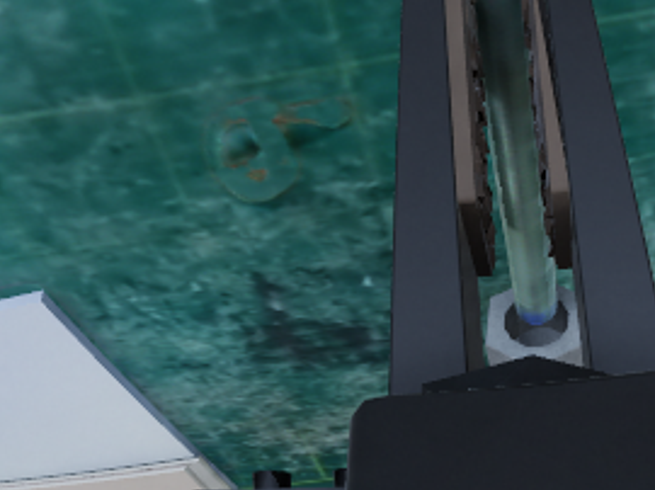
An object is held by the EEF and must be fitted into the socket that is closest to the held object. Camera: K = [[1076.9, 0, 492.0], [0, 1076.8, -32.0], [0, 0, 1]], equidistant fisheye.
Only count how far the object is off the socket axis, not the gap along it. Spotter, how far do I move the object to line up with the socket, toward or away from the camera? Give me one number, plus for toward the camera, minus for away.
+2 mm
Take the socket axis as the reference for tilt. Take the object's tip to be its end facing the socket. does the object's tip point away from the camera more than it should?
yes
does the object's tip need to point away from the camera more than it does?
no
